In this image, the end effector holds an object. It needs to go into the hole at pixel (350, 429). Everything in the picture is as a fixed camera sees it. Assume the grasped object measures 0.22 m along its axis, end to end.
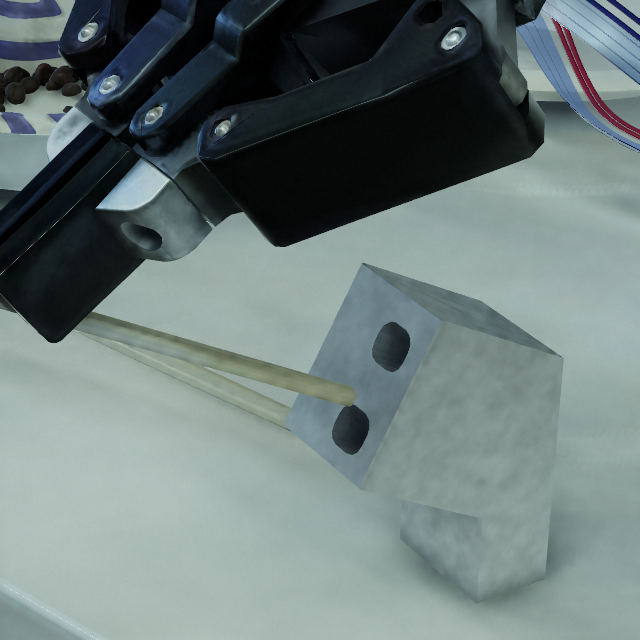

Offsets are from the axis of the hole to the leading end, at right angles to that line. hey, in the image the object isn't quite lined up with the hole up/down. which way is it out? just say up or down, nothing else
up

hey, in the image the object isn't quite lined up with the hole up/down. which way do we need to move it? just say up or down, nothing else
down

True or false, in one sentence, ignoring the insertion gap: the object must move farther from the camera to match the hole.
True, it must move farther from the camera.

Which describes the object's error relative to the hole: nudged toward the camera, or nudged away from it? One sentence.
It's nudged toward the camera.

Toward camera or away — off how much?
3.6 mm toward the camera.
